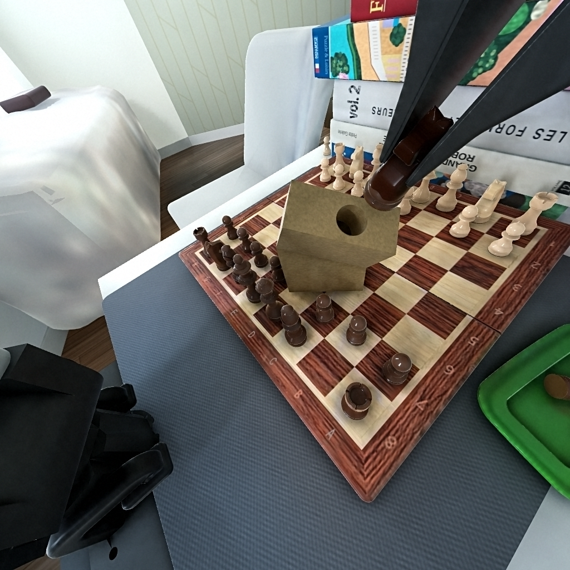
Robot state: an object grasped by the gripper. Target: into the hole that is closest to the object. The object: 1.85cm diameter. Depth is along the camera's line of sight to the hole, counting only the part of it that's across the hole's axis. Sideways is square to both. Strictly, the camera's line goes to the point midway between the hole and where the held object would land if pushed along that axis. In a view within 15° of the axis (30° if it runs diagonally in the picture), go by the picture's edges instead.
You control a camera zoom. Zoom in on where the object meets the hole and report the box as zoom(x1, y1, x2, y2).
zoom(330, 100, 520, 290)
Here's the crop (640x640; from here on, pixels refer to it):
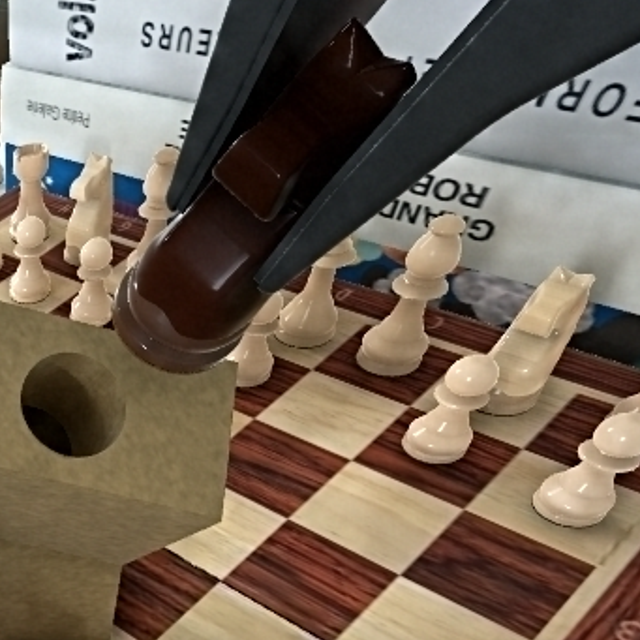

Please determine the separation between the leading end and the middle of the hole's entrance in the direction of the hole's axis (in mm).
28 mm

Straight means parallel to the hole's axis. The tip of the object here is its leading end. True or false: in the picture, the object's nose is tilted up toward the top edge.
False

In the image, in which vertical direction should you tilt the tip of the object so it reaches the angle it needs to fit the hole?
Up

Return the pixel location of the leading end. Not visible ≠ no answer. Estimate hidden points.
(174, 319)

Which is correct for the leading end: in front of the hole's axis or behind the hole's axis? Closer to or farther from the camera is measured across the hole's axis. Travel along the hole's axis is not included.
Behind

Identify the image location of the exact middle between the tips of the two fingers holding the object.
(243, 221)

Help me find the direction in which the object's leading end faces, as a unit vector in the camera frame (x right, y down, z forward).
[-0.05, 0.27, 0.96]

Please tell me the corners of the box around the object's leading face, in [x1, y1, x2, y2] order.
[111, 265, 237, 375]

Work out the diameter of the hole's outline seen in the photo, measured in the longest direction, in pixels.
110 px

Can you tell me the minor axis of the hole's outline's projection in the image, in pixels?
99 px

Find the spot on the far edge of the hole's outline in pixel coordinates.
(108, 370)

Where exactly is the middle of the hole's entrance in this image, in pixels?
(73, 404)

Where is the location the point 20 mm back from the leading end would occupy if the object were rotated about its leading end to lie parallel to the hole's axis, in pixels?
(270, 226)

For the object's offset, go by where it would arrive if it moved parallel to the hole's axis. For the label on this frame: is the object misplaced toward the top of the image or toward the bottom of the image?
Bottom

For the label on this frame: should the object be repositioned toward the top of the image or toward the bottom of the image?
Top

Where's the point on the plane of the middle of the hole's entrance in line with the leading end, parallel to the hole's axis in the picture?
(85, 404)
